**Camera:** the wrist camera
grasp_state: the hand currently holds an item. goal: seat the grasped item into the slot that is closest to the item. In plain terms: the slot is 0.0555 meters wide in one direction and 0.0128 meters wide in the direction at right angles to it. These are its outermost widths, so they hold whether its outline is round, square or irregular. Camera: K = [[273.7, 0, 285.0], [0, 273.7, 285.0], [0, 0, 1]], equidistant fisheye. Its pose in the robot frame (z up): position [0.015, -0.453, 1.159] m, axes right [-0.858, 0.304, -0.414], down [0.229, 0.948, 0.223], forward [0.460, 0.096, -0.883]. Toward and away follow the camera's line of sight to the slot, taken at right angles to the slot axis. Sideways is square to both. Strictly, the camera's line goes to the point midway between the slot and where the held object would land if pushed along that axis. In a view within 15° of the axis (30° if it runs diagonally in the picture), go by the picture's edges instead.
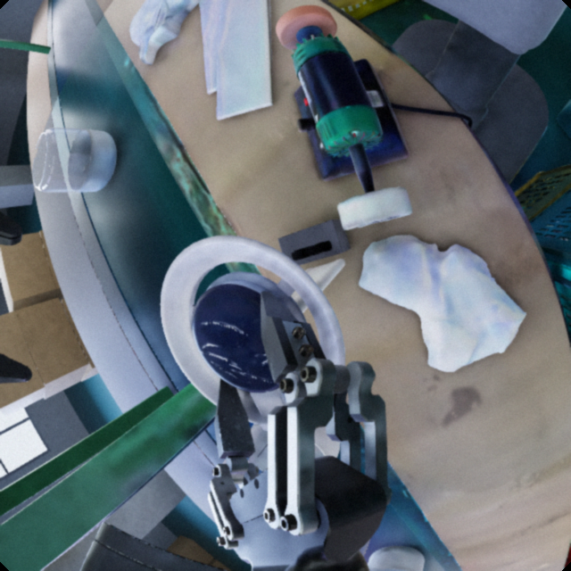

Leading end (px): [325, 267]
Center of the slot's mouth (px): [311, 250]
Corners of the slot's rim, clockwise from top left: [290, 252], [330, 239], [333, 249], [293, 261]
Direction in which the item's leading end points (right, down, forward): [0.39, -0.29, 0.87]
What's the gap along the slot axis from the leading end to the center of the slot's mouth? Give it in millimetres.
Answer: Can't tell exactly at this size: roughly 0 to 32 mm. A closer look would help.
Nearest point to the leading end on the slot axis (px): [310, 250]
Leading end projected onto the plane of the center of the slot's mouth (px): [325, 267]
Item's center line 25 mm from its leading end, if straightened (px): [319, 271]
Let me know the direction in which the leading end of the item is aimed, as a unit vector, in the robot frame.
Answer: [-0.01, -0.07, -1.00]
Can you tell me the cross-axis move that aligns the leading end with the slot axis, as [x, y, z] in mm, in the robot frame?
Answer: [11.4, -25.0, 0.0]
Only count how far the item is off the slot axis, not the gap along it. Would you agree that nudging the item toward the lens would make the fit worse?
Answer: Yes
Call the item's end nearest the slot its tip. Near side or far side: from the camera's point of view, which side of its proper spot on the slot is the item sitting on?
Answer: Near side
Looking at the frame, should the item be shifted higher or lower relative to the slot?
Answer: Higher
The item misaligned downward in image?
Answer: Yes
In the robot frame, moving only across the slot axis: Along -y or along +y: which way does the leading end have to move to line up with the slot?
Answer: -y
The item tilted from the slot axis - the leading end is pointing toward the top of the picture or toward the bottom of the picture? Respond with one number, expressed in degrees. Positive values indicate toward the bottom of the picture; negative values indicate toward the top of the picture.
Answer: -4
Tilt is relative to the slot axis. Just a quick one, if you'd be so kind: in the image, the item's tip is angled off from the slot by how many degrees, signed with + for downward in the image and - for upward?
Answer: -4°
